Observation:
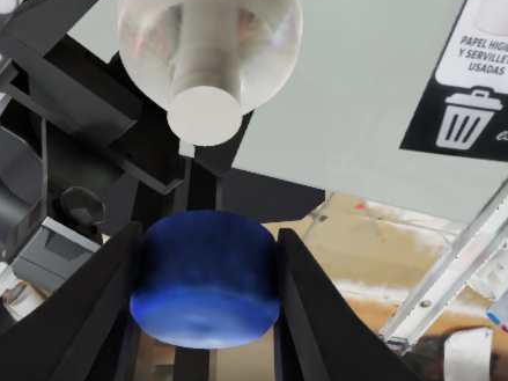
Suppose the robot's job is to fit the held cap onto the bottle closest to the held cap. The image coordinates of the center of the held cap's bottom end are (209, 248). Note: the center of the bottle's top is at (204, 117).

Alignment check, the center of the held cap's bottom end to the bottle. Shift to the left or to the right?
left
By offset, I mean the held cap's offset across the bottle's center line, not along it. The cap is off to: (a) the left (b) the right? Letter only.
b
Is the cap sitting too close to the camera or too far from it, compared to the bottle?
Too close
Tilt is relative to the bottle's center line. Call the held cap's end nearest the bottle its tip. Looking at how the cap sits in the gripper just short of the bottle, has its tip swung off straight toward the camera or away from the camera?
Its tip has swung 9° toward the camera.
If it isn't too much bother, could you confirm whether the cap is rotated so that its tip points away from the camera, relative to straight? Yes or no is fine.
No
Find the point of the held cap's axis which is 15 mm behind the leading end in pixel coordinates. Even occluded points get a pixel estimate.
(204, 321)
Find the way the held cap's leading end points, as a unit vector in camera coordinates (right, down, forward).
[-0.01, -0.65, 0.76]
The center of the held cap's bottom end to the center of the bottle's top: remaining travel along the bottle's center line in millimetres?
60 mm
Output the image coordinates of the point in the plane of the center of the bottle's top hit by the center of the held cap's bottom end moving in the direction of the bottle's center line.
(216, 90)
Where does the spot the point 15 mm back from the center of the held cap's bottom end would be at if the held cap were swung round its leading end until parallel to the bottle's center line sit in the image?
(207, 315)
